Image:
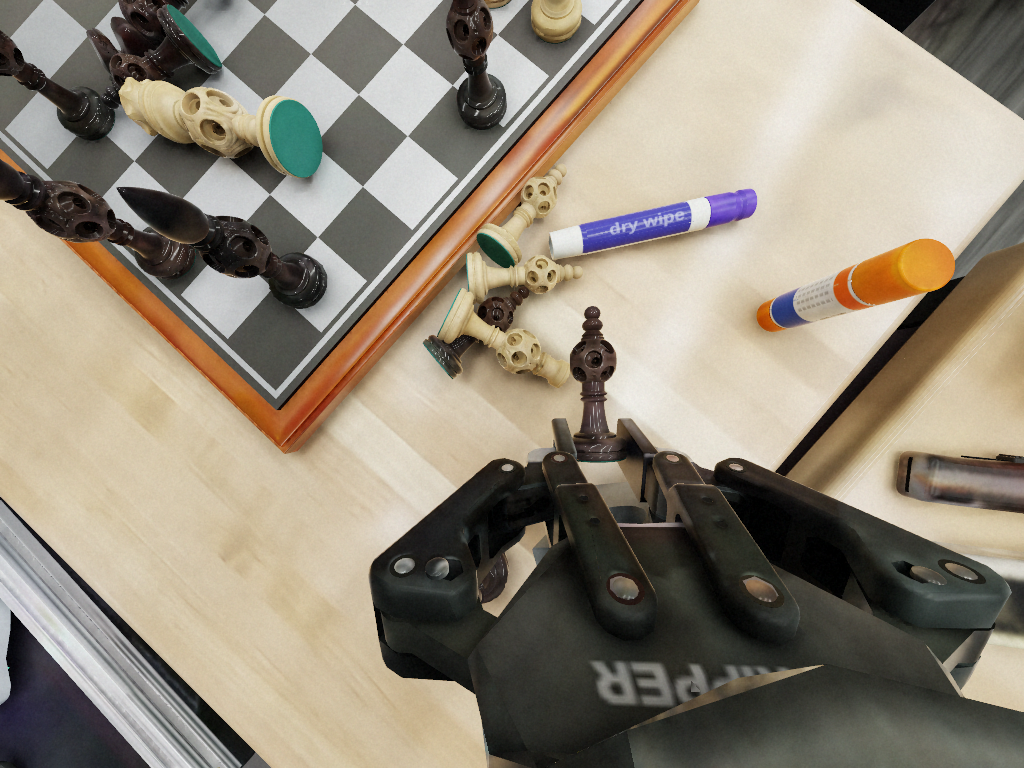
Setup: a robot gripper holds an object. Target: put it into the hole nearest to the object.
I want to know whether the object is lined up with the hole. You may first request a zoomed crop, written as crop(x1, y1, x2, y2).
crop(360, 240, 720, 600)
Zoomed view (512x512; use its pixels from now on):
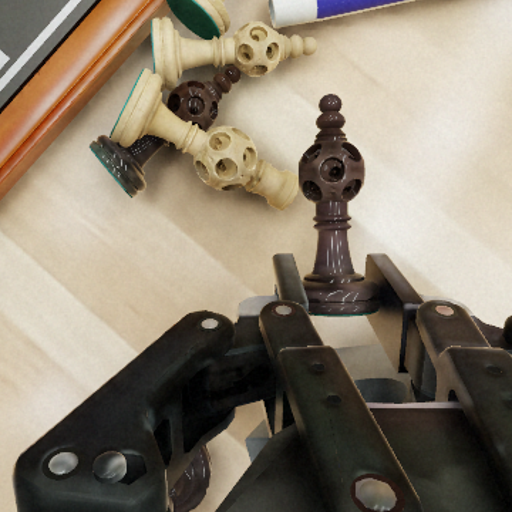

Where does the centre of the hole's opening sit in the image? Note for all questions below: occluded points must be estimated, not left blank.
[358, 397]

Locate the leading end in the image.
[334, 309]

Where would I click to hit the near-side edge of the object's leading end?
[337, 317]

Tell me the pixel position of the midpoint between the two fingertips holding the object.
[328, 277]

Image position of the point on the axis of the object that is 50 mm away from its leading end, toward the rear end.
[328, 153]

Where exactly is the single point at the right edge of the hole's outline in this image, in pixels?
[407, 387]

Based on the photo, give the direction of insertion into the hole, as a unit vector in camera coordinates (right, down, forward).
[0.27, 0.96, -0.05]

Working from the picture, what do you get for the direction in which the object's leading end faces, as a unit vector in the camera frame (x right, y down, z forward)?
[0.02, 1.00, -0.04]

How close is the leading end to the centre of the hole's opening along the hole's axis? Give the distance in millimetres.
27 mm

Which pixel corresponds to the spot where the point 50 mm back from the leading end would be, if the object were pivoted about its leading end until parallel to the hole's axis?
[290, 159]

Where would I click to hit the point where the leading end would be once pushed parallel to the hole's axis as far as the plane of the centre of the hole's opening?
[358, 390]

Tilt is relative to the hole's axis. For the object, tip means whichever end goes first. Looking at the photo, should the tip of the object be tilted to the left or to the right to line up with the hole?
To the right.

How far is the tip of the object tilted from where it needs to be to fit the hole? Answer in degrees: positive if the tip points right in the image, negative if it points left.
-14°

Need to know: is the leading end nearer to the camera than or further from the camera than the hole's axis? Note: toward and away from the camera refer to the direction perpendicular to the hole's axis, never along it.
Further

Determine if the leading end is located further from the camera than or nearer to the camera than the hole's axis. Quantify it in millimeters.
Further, 5 mm

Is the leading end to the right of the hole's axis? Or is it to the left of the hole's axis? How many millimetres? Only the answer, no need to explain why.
Right, 1 mm
